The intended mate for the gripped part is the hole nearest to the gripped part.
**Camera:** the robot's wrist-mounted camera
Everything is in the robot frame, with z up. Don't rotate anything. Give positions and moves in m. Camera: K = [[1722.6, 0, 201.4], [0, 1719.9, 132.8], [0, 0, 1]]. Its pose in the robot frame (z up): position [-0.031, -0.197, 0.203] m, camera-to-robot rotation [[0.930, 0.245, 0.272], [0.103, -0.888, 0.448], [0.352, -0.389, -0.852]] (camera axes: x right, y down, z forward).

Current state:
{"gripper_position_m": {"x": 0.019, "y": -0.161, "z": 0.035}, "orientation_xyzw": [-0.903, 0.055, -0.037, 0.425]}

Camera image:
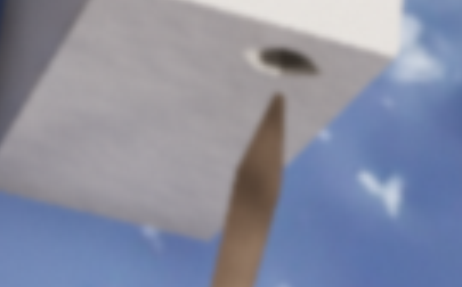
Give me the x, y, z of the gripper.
{"x": 0.019, "y": -0.161, "z": 0.035}
